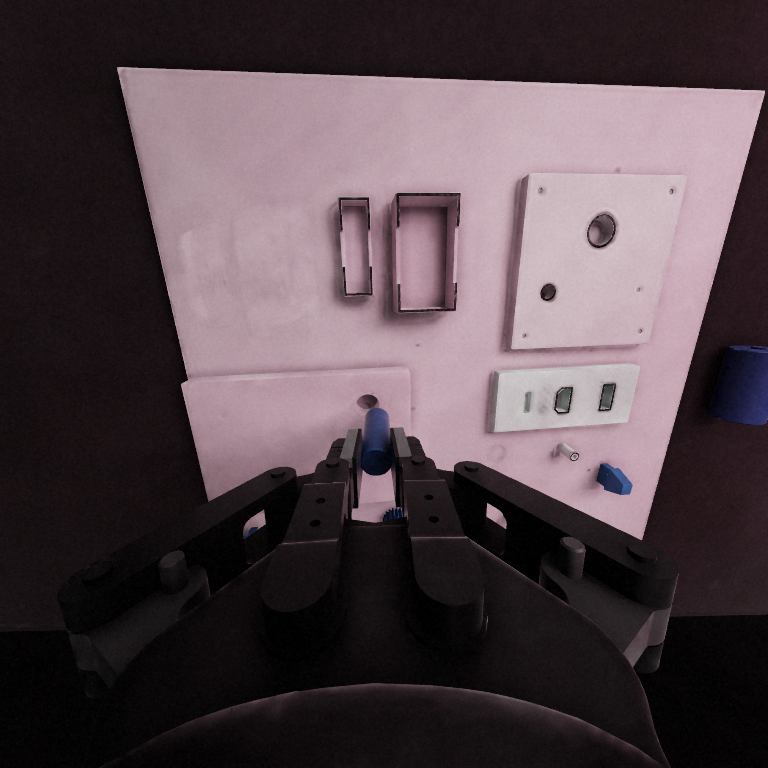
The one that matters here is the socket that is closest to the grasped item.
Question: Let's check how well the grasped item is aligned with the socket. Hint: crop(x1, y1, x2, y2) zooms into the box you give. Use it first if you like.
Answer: crop(330, 360, 440, 470)
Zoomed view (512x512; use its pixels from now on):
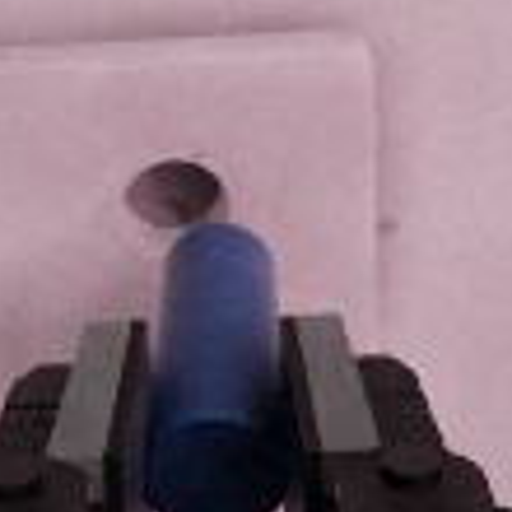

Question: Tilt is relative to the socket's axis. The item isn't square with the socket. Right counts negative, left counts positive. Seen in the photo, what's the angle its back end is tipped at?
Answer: 5°

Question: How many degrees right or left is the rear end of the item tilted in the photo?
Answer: 5° left.

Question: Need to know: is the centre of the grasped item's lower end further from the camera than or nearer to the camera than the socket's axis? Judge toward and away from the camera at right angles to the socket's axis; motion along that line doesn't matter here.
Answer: further

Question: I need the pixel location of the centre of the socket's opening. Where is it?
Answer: (175, 212)

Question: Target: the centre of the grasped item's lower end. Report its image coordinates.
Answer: (219, 273)

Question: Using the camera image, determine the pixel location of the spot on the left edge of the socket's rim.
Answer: (122, 221)

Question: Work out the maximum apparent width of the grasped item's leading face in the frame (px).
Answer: 114 px

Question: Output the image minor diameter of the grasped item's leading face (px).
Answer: 104 px

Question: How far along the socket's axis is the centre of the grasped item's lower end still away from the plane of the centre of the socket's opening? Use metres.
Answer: 0.0227 m

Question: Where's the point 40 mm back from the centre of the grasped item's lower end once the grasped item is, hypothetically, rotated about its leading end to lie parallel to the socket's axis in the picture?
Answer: (249, 421)

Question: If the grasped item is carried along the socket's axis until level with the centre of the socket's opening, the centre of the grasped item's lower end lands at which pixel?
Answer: (207, 213)

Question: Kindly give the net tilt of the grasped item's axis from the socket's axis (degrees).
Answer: 5 degrees
